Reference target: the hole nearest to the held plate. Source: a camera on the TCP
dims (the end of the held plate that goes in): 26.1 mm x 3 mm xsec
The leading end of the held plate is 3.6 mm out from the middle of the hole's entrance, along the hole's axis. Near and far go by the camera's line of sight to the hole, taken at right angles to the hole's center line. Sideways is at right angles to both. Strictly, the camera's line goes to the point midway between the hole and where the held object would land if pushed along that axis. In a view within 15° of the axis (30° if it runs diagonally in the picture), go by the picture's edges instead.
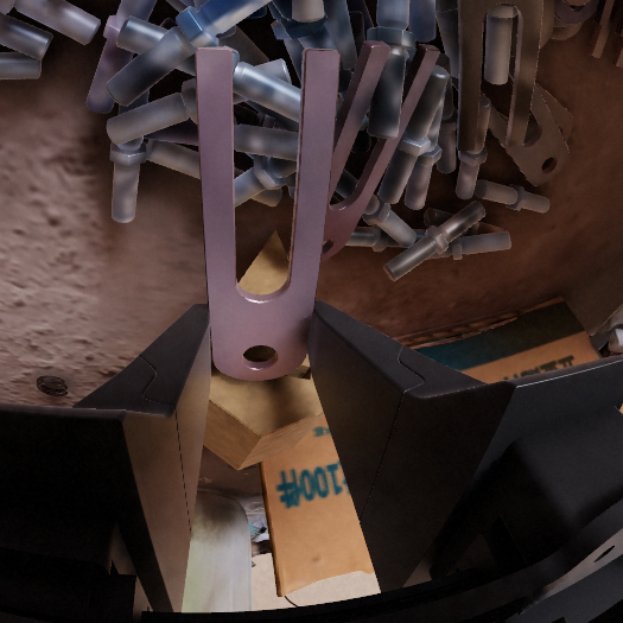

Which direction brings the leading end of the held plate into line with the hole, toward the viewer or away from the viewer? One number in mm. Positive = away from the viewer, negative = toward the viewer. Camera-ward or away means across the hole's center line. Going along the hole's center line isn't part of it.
7.0
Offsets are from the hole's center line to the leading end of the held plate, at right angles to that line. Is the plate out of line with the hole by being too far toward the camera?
Yes
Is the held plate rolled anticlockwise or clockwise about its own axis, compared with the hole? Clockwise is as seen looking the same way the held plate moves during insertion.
anticlockwise
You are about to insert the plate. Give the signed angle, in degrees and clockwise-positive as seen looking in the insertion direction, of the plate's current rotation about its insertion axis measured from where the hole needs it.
-7°
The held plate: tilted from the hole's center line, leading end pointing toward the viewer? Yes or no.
yes
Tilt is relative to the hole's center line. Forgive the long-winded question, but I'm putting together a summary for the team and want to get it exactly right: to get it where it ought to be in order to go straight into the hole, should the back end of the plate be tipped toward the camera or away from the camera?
Toward
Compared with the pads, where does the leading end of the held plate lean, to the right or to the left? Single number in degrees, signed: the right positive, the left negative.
1
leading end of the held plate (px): (258,377)
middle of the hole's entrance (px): (267,366)
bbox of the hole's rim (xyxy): [221, 351, 310, 379]
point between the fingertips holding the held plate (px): (250,321)
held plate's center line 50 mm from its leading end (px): (264,224)
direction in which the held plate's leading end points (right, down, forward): [0.01, 0.83, 0.56]
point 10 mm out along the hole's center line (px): (275,349)
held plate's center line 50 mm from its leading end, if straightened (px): (312,259)
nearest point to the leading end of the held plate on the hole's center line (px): (270,360)
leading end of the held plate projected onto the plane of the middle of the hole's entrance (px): (255,382)
